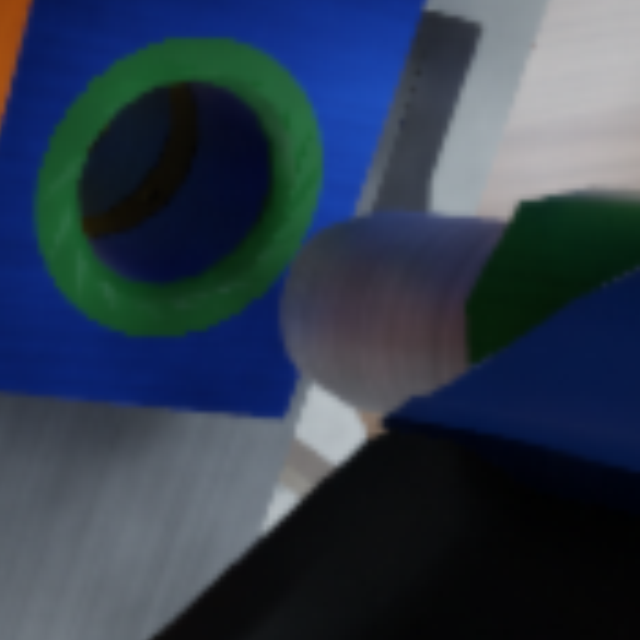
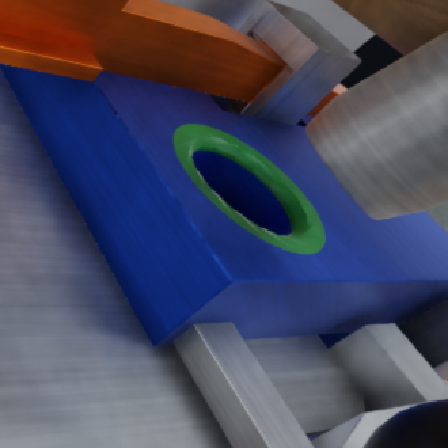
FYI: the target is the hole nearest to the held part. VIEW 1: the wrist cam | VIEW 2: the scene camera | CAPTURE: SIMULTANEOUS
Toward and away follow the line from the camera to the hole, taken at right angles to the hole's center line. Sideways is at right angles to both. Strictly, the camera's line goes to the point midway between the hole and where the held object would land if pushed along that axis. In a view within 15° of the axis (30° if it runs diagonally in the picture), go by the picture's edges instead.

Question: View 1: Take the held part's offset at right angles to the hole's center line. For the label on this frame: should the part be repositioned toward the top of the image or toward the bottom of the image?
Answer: Top
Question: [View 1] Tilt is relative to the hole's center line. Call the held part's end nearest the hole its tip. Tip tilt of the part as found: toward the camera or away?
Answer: As found, the tip is tilted 3° toward the camera.
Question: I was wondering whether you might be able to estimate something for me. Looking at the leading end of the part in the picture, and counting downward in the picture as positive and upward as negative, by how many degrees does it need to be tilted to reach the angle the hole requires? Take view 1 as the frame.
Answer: -17°
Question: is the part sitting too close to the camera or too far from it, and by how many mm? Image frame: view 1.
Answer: too far from the camera, 10.7 mm
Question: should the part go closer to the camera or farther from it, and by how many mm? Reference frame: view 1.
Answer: closer to the camera, 10.7 mm
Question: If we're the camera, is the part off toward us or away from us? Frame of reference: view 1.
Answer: away from us
